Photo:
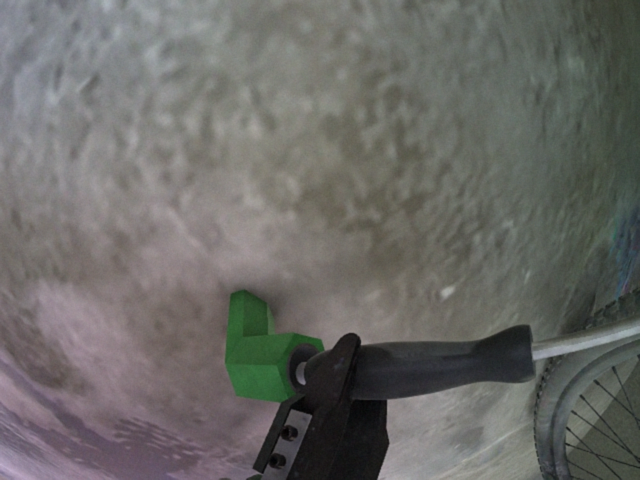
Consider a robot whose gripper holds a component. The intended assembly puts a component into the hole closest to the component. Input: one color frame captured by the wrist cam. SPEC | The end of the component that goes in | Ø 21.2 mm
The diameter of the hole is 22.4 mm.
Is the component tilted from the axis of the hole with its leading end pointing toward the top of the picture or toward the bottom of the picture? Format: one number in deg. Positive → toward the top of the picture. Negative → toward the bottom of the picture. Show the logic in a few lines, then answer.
Leading end at (303, 373)
50 mm back along its center line: (404, 369)
If it were straight, that would be at (404, 370)
The difference has a component of 0.4 px toward the top of the picture
At about 2.71 px/mm, that's 0.4 / 2.71 = 0.1 mm
Its tail end leans asin(0.1 / 50) = 0° that way
So: 0
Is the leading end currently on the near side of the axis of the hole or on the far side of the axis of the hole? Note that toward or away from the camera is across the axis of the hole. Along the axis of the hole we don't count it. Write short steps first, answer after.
Leading end at (303, 373), hole at (306, 369)
Gap along the axis ≈ 1.2 mm
Pushed straight in, it lands at (301, 373)
Its miss has a component of 5.4 px to the near side
Scale that way ≈ 1.52 px/mm
Offset = 5.4 / 1.52 = 3.6 mm
So: Near side
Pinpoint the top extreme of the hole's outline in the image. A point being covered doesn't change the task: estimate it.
(306, 346)
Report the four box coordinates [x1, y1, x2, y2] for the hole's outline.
[288, 346, 322, 393]
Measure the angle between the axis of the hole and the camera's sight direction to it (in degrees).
46°
